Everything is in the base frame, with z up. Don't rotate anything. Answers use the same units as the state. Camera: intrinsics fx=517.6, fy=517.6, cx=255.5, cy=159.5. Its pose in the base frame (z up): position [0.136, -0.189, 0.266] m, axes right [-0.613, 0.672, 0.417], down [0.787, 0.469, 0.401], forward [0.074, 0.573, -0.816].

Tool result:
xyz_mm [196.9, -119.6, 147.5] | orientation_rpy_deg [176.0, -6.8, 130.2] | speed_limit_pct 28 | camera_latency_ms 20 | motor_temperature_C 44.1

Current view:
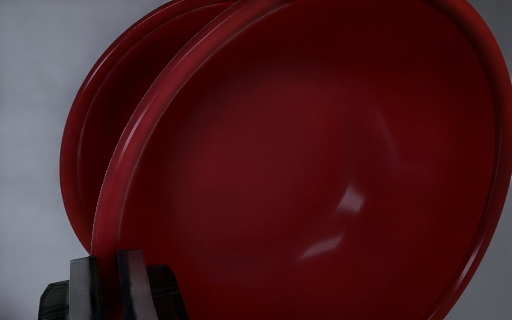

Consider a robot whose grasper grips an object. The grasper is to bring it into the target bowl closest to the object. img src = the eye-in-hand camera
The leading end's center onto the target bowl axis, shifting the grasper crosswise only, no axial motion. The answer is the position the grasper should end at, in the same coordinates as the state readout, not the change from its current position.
[204.5, -109.8, 147.5]
